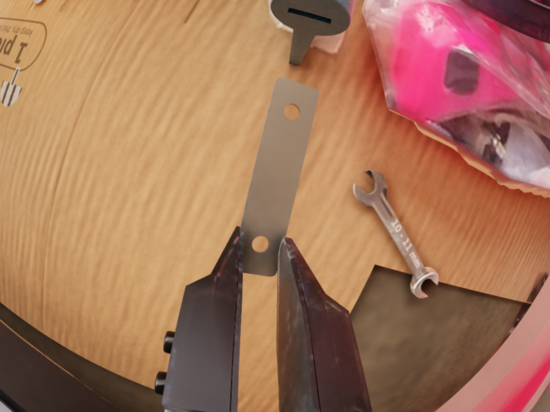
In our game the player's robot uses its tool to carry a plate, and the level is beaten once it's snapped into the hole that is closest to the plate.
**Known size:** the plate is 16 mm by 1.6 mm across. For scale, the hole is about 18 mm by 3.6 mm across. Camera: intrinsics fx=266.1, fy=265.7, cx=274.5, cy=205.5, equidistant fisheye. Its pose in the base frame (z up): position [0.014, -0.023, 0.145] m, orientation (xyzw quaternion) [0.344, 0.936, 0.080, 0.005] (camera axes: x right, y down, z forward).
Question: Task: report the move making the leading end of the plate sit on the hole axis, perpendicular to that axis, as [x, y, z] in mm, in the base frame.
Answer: [1.4, -2.0, -5.3]
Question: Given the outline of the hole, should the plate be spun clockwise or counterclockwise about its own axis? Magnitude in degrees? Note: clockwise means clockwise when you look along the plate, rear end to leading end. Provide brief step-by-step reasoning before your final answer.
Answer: Across its leading end, its midline runs from [277, 76] to [319, 90]
Matched to the hole, that would run from [276, 78] to [320, 89]
So it's rolled about 11° clockwise
Final answer: counterclockwise, 11°
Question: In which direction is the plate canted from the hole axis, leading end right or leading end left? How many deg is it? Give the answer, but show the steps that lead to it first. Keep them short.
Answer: Leading end at [298, 83]
50 mm back along its center line: [264, 224]
If it were straight, that would be at [262, 221]
The difference has a component of 2.8 px right
At about 2.93 px/mm, that's 2.8 / 2.93 = 1.0 mm
Its rear end leans asin(1.0 / 50) = 1° that way, so its leading end points left
Final answer: left, 1°
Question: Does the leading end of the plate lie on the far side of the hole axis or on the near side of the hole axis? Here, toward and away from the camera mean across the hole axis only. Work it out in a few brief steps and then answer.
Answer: Leading end at [298, 83], hole at [309, 15]
Gap along the axis ≈ 32.9 mm
Pushed straight in, it lands at [318, 10]
Its miss has a component of 6.9 px to the near side
Scale that way ≈ 1.33 px/mm
Offset = 6.9 / 1.33 = 5.2 mm
Final answer: near side
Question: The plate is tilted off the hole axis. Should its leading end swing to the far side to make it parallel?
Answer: no
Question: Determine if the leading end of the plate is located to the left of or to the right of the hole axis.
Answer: right
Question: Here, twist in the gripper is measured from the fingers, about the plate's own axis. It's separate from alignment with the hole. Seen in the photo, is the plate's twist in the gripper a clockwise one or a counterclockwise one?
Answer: It's a clockwise twist.
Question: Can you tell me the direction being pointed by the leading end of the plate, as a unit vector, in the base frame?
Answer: [-0.80, -0.59, -0.07]
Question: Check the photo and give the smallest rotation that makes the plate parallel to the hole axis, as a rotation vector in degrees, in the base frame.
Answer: [-2, 3, -1]
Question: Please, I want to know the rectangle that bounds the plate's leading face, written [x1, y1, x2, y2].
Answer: [276, 75, 319, 91]
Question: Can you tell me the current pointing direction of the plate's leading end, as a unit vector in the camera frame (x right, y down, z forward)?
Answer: [0.23, -0.97, -0.07]
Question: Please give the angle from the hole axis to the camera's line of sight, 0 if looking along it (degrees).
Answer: 56°
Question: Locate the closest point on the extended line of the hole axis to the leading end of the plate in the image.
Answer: [290, 86]
